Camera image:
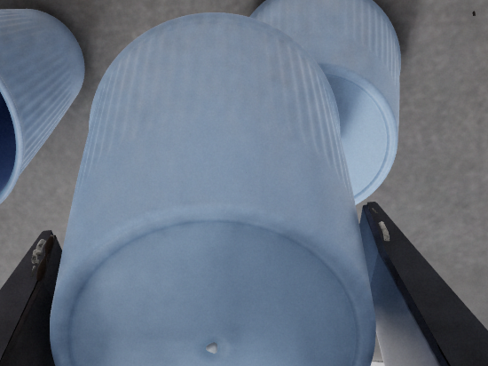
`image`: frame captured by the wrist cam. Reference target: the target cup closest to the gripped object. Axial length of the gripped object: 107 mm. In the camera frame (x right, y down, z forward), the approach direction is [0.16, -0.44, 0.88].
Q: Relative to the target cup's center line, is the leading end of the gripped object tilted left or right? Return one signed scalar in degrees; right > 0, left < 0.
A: -8
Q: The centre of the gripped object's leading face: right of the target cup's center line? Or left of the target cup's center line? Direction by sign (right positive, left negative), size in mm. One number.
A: -34
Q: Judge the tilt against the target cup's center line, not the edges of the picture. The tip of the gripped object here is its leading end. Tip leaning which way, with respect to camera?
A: Away from the camera.
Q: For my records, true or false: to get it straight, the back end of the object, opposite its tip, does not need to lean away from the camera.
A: False
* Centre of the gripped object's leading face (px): [214, 141]
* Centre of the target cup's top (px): [313, 145]
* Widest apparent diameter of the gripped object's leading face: 249 px
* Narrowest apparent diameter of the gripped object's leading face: 235 px
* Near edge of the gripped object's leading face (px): [235, 13]
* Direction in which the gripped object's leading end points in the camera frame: [0.01, -0.43, 0.90]
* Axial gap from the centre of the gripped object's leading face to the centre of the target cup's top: 9 mm
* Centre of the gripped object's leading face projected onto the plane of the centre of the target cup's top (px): [218, 131]
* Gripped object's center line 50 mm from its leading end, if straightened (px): [184, 208]
